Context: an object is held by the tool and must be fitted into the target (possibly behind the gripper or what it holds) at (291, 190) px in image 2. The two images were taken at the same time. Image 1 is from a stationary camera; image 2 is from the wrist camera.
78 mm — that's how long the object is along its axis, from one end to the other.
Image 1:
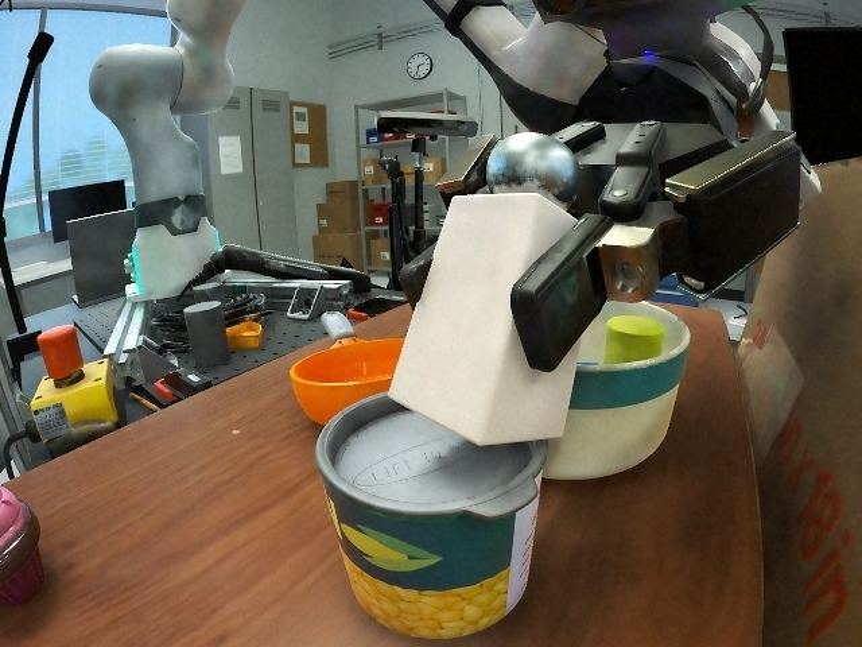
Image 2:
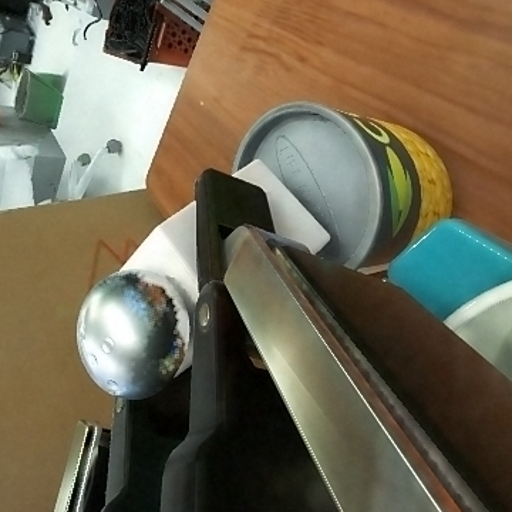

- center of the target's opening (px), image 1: [431, 434]
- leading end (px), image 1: [475, 420]
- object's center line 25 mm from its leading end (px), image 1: [499, 328]
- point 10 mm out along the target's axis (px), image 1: [429, 404]
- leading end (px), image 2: [263, 223]
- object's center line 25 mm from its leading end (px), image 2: [228, 252]
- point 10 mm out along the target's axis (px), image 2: [273, 190]
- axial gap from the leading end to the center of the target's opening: 8.0 mm
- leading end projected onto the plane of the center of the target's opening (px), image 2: [278, 222]
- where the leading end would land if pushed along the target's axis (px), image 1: [475, 445]
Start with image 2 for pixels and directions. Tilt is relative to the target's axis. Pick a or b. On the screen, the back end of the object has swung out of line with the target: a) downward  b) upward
a
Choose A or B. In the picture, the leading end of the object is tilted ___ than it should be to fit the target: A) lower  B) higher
B
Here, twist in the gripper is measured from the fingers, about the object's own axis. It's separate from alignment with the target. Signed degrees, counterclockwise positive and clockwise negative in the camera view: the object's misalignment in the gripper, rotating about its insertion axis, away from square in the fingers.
-3°
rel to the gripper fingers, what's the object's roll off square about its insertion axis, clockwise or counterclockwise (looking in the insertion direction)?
clockwise
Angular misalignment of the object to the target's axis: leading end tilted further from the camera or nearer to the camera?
further
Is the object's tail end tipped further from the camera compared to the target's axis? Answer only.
no
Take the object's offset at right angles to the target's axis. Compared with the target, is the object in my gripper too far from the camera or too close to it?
It's too far from the camera.
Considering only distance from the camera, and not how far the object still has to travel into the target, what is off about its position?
It is too far from the camera
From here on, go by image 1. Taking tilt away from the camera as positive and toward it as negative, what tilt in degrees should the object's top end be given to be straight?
-16°
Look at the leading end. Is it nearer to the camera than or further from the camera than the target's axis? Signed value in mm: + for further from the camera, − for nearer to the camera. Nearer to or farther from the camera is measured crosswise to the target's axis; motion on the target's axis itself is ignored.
-5.8
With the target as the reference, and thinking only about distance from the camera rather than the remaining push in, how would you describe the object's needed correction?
Further from the camera
